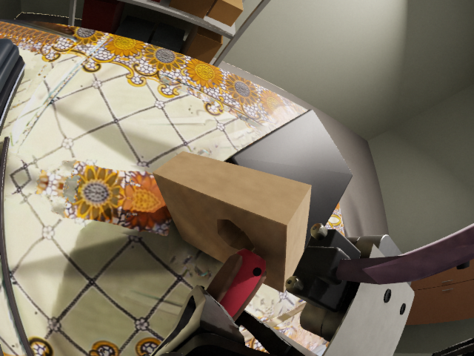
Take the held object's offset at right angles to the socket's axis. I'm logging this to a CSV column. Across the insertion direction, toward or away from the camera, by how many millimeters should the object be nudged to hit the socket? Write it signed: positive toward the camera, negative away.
-7
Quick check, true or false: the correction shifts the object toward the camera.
False
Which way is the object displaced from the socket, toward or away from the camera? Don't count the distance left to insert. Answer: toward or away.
toward
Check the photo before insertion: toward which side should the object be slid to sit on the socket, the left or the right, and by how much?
The left, 20 mm
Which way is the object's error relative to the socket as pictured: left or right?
Right
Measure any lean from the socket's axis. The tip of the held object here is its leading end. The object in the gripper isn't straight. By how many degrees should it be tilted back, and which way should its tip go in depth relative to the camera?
20°, tip away from the camera
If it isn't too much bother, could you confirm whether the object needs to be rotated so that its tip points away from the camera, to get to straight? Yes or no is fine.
Yes
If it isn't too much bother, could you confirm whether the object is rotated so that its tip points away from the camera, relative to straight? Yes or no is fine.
No
